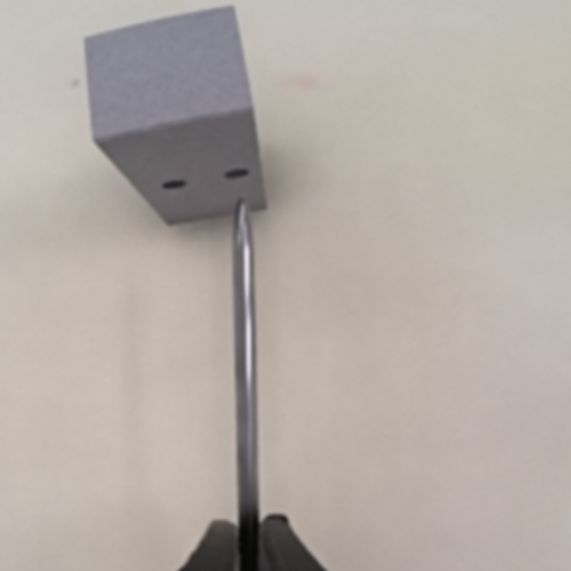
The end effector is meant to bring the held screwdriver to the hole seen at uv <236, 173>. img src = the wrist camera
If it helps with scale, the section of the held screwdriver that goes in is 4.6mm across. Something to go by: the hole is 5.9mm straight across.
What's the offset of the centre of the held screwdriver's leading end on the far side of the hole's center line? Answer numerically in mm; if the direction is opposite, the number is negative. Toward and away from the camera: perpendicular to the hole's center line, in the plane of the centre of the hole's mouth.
-9.3

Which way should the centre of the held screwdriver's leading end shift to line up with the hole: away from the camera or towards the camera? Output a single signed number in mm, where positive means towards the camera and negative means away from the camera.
-9.3

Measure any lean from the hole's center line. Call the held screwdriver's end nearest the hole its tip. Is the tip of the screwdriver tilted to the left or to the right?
The tip is tilted to the right.

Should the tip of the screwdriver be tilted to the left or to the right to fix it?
The tip should be tilted to the left.

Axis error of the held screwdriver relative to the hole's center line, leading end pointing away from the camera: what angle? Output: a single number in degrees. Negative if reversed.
0

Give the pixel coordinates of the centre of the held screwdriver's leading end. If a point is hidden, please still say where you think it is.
[241, 198]

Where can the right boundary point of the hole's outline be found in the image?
[249, 171]

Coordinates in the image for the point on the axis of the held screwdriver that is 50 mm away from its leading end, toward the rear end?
[247, 434]

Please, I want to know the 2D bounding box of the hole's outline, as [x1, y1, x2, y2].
[223, 169, 249, 178]

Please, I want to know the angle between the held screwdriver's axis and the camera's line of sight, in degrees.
72°

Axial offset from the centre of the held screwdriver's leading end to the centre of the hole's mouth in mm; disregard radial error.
9.3 mm

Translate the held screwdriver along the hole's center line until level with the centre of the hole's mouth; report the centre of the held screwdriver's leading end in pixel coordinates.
[235, 159]

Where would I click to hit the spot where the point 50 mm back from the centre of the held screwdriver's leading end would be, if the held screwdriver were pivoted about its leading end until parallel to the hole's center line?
[276, 431]

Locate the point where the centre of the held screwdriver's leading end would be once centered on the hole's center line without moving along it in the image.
[242, 210]

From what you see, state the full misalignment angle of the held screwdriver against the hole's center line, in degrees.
7°
